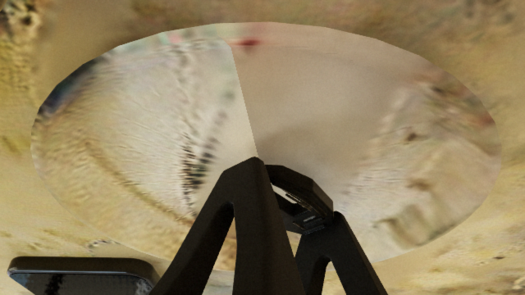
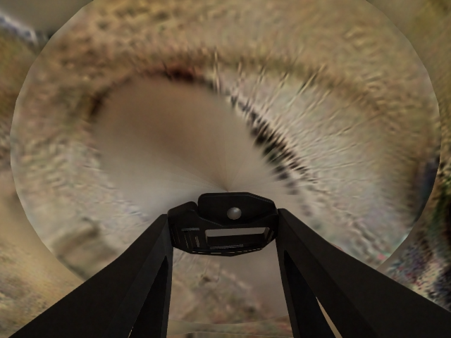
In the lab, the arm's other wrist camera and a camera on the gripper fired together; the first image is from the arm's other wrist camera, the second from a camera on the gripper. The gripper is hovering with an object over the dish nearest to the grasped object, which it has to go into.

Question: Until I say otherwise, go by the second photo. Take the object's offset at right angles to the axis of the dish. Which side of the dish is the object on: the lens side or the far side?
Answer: the far side
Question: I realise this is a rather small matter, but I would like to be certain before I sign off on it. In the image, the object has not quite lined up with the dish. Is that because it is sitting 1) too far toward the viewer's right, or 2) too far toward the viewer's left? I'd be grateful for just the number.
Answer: 2
